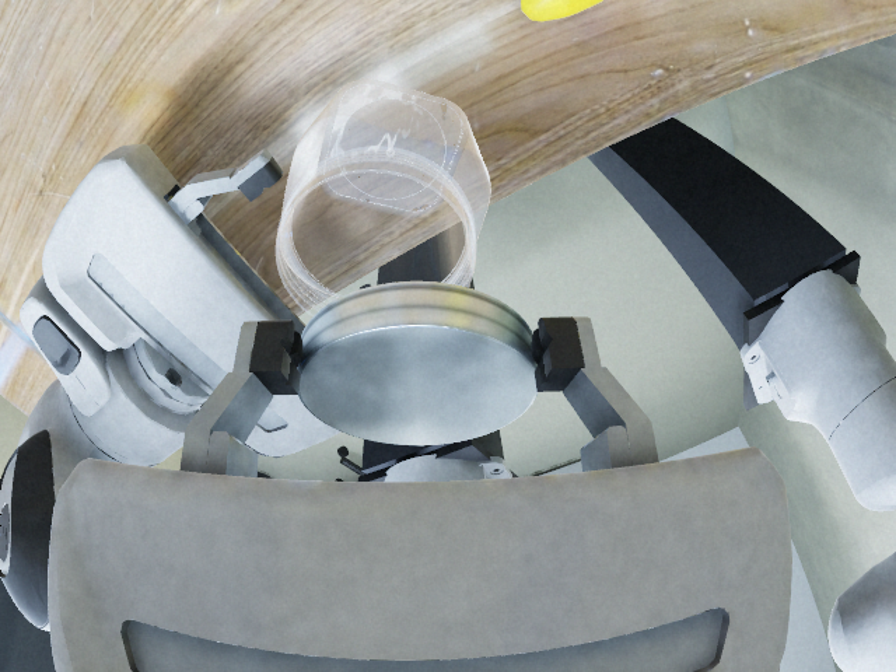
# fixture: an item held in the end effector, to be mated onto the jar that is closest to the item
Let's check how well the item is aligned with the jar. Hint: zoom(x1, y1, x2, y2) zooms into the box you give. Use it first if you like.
zoom(200, 160, 610, 570)
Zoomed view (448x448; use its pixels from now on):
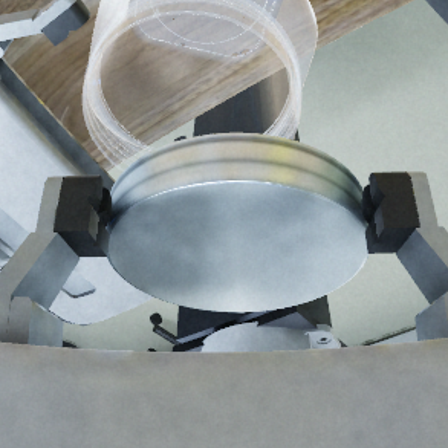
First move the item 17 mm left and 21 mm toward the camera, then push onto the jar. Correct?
No. Swing the item's tail end 10° toward the camera, pivoting on its leading end. Then make that move, and push it straight on.
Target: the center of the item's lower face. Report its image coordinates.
(237, 222)
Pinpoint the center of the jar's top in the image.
(190, 114)
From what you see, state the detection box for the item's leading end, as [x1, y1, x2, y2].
[108, 131, 366, 279]
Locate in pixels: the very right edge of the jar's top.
(301, 119)
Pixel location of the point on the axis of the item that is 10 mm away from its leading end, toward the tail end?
(237, 248)
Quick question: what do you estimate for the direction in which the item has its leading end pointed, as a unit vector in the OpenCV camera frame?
[-0.04, -0.80, 0.60]
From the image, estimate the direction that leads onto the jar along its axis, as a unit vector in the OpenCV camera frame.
[-0.06, -0.69, 0.72]
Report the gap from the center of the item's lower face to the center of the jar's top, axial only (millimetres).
30
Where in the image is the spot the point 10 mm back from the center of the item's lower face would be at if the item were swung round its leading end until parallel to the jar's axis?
(237, 245)
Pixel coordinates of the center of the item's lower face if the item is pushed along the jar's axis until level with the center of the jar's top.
(236, 162)
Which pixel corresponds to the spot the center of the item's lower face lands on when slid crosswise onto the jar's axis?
(183, 171)
